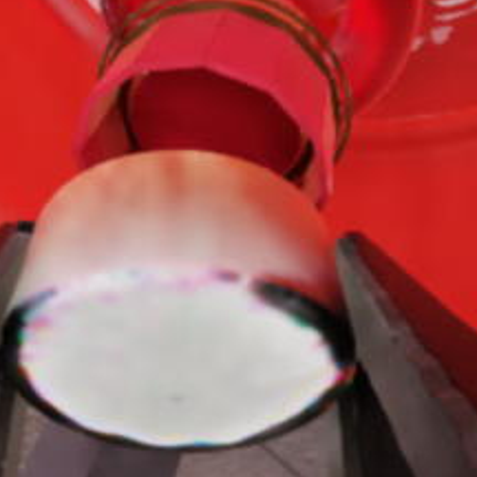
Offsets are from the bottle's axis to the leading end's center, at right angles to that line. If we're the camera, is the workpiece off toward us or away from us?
away from us

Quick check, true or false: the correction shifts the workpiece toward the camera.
True

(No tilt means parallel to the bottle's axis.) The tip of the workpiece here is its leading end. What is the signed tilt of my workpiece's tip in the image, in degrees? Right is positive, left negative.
-12°

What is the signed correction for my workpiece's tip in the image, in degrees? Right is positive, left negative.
12°

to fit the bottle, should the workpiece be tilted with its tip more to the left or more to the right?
right
